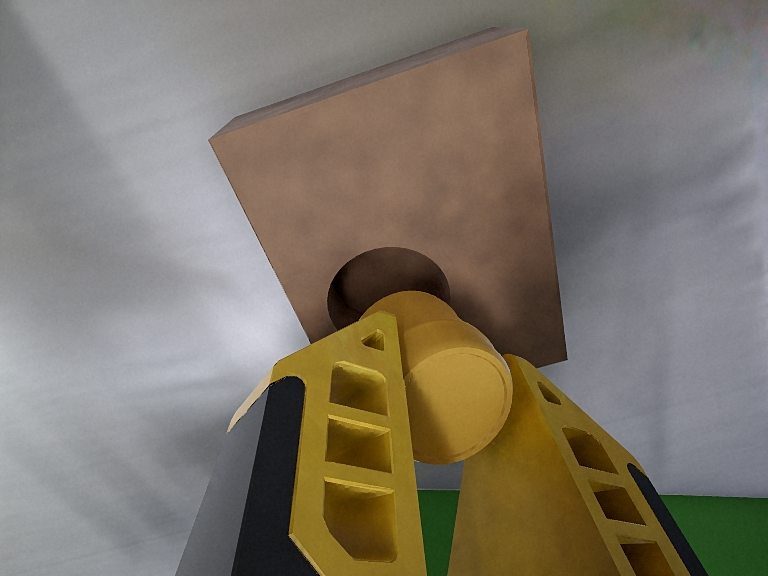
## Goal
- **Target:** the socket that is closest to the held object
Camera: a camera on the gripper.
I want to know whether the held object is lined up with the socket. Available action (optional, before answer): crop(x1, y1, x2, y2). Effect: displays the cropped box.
crop(210, 160, 540, 490)
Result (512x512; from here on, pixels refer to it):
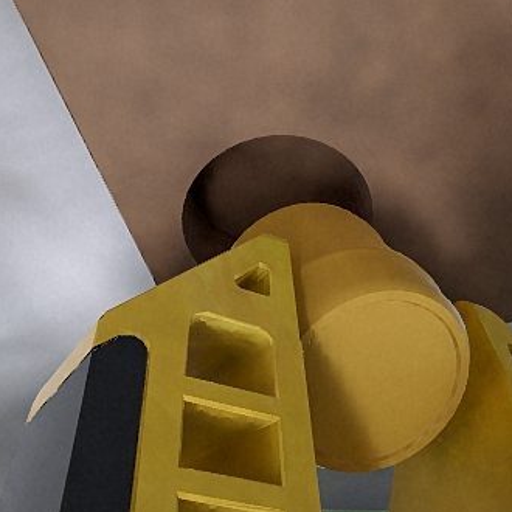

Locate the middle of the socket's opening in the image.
(278, 221)

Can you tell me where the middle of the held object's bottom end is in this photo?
(304, 287)

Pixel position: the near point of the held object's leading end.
(287, 205)

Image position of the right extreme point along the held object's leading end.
(386, 265)

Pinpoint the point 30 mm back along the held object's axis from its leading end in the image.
(366, 371)

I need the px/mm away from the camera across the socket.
4.3

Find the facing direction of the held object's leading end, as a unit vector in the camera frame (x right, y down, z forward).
[-0.26, -0.30, 0.92]

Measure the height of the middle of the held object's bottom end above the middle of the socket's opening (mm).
10.0 mm

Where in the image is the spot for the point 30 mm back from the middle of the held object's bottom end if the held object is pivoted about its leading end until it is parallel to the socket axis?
(325, 410)

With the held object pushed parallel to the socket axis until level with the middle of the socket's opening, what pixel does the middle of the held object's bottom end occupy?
(298, 256)

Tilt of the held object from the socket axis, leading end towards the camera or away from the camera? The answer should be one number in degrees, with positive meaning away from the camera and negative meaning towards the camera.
11

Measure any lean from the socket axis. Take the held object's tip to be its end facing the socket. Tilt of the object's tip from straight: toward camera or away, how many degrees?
Away, 11°

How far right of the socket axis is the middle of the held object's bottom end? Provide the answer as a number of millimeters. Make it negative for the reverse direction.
2.9

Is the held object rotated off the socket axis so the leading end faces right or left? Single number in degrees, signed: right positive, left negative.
-13

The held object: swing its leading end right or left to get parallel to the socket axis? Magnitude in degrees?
right, 13°

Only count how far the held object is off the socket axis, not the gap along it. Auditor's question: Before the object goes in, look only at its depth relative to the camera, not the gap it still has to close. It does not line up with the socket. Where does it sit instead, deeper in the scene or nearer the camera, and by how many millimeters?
Deeper in the scene, 9.1 mm

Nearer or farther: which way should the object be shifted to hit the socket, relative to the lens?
Nearer

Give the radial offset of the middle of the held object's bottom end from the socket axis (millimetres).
9.5 mm
